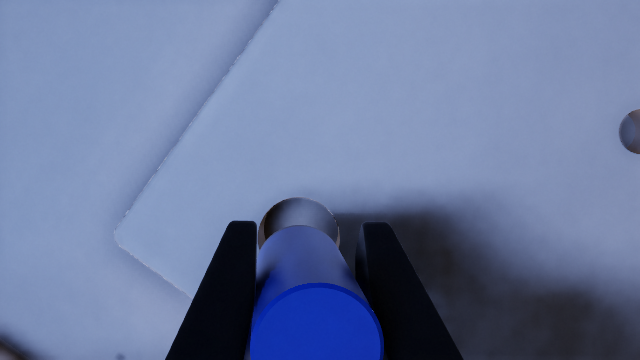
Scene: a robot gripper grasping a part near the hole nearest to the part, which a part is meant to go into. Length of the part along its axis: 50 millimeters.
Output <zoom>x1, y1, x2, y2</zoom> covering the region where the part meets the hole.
<zoom>180, 150, 390, 360</zoom>
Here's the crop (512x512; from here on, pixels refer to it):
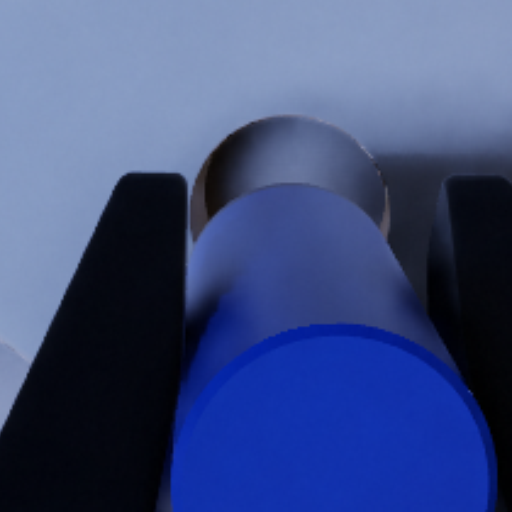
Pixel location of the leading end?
(290, 286)
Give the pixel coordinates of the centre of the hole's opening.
(289, 215)
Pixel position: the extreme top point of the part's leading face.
(290, 181)
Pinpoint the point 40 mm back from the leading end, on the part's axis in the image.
(321, 428)
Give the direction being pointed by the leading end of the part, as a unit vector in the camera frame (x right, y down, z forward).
[-0.07, -0.08, 0.99]
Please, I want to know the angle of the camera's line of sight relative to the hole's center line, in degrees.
9 deg
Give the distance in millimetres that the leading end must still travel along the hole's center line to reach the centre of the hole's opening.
Can't tell exactly from nearly end-on: probably 3 to 19 mm. A side view would settle it.
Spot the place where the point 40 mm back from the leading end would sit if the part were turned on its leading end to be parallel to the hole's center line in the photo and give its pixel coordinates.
(262, 424)
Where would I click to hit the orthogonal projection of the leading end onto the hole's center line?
(282, 243)
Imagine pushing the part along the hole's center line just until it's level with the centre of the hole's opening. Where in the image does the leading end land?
(297, 253)
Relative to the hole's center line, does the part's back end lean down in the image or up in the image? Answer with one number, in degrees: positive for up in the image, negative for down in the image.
0
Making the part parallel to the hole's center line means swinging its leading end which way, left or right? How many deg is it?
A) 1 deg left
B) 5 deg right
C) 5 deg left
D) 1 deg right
B
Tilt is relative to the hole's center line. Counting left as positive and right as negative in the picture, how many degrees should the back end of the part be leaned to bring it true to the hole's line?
5°
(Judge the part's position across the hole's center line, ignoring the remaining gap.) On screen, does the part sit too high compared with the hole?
No
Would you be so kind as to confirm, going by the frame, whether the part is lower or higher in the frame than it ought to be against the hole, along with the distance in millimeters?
Lower, 3.3 mm
